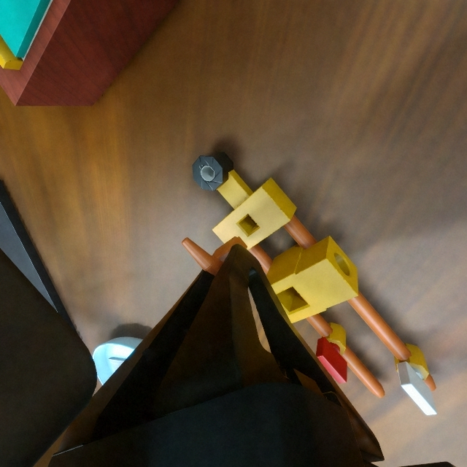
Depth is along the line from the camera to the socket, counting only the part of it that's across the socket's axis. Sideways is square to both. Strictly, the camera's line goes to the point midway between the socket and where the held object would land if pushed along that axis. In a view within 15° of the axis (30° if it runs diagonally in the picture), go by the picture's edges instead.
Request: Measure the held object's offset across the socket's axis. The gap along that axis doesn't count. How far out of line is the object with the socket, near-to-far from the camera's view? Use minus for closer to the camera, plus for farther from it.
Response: +9 mm
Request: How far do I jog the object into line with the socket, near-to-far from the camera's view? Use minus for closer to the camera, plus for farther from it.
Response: -9 mm
